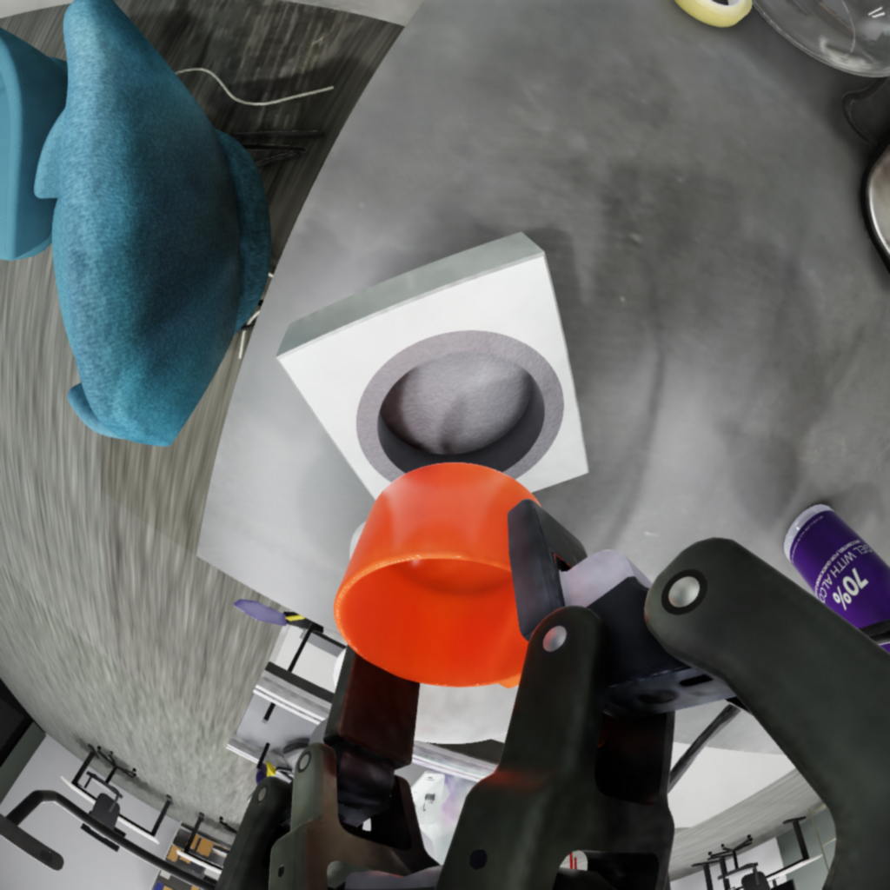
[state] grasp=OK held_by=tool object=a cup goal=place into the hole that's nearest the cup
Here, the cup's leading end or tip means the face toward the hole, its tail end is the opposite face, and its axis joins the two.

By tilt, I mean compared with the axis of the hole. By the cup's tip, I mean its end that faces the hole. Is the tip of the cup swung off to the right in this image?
Yes.
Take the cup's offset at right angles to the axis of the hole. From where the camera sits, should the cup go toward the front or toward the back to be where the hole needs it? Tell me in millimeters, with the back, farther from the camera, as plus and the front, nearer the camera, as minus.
-8 mm
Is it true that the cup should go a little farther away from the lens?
No
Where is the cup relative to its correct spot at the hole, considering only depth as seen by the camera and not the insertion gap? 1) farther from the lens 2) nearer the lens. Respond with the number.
1
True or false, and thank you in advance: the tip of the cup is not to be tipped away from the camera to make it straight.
True
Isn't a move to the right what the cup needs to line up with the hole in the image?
Yes
